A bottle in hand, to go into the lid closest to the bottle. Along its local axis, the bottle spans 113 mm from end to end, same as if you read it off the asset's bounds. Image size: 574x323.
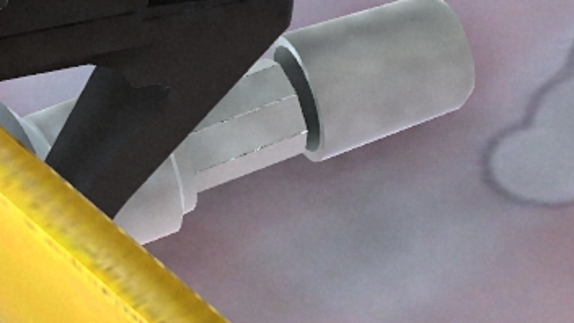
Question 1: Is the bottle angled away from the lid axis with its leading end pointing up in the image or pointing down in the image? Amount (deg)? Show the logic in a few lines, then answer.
Leading end at (285, 104)
10 mm back along its center line: (219, 129)
If it were straight, that would be at (218, 126)
The difference has a component of 2.6 px down in the image
At about 7.34 px/mm, that's 2.6 / 7.34 = 0.4 mm
Its back end leans asin(0.4 / 10) = 2° that way, so its leading end points up in the image
Answer: 2° up
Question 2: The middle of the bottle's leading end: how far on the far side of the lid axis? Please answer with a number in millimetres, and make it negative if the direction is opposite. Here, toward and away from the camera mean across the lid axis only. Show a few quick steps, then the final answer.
Leading end at (285, 104), lid at (296, 98)
Gap along the axis ≈ 2.9 mm
Pushed straight in, it lands at (304, 98)
Its miss has a component of 7.4 px closer to the camera
Scale that way ≈ 2.13 px/mm
Offset = 7.4 / 2.13 = 3.5 mm
Answer: -3.5
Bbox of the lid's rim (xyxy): [273, 45, 320, 151]
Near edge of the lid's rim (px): (312, 93)
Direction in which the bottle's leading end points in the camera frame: [0.91, -0.33, 0.26]
